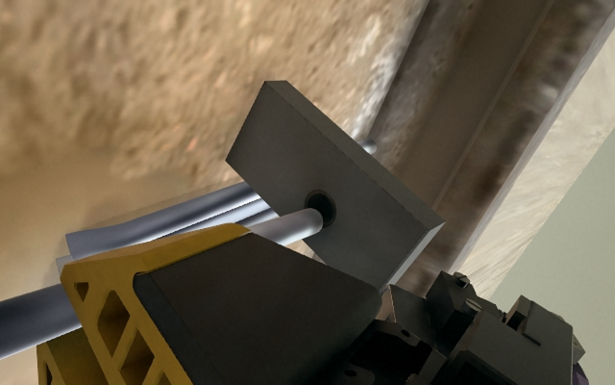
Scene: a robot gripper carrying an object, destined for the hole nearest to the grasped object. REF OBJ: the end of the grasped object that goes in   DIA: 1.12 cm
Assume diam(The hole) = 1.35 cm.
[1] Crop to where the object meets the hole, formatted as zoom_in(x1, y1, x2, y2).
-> zoom_in(230, 180, 340, 290)
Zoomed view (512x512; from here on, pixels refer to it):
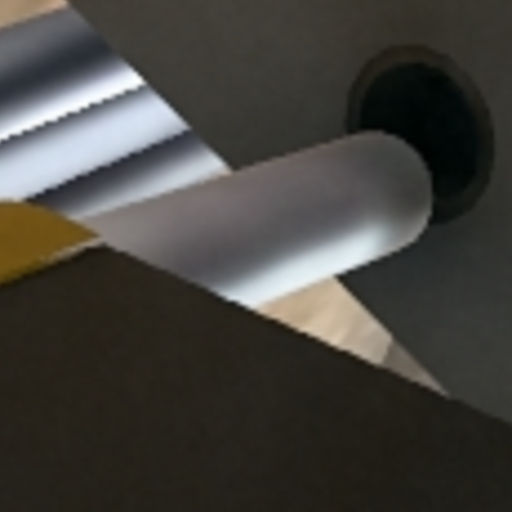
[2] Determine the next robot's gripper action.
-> Swing the object's tail end 9 degrees further from the camera, pivoting on its leading end. Shift the object 3.6 mm toward the top of the picture and 5.9 mm nearer to the camera. Then push it straight in.
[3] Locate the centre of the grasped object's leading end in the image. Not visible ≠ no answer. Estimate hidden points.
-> (378, 191)
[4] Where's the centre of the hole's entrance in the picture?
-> (418, 134)
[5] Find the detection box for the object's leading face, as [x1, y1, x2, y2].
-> [325, 131, 432, 251]
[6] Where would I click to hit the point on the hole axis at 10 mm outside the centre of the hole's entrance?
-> (355, 157)
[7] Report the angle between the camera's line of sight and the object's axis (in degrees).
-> 29
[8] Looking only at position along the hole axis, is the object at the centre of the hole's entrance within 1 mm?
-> Yes
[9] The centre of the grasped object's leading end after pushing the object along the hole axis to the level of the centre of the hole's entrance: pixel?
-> (384, 189)
